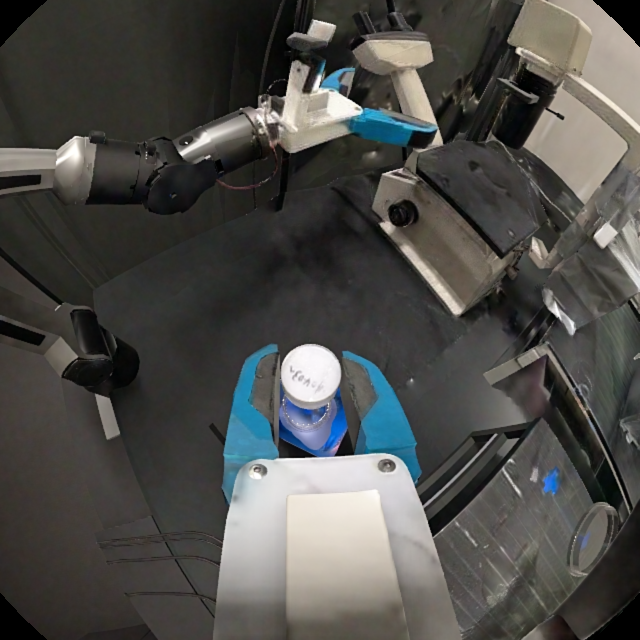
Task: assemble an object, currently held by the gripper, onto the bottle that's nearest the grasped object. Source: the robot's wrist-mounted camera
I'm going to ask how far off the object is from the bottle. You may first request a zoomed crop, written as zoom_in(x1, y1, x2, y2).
zoom_in(240, 320, 380, 460)
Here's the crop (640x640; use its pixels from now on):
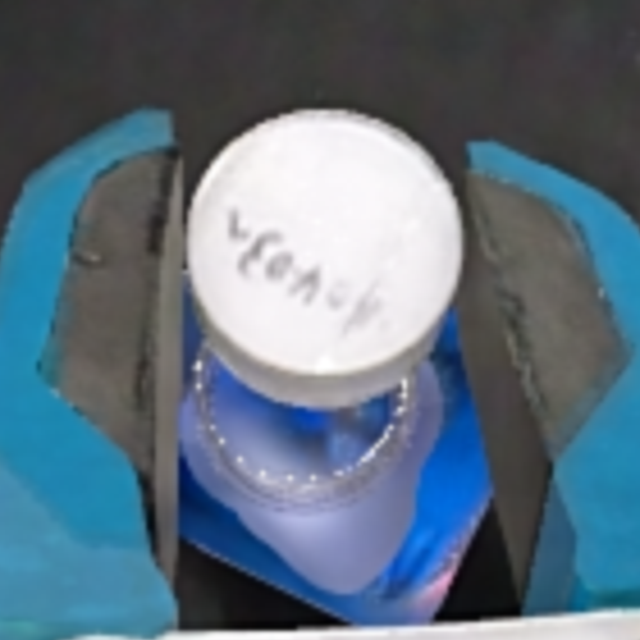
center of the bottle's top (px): (301, 380)
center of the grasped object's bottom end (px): (322, 278)
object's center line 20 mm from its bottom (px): (323, 246)
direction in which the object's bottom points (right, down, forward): [-0.04, 0.42, 0.90]

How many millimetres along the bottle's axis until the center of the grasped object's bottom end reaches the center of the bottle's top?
Can't tell exactly from nearly end-on: roughly 0 to 15 mm. A side view would settle it.
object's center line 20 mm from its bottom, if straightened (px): (324, 249)
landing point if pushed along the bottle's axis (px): (321, 285)

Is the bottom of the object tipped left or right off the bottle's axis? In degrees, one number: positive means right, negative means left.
0

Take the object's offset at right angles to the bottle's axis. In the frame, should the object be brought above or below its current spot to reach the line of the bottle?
Below

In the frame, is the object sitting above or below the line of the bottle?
Above

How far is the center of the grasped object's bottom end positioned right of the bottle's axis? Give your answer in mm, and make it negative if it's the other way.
3.0

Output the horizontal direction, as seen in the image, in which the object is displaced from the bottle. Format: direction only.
right
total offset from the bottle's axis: 15.6 mm
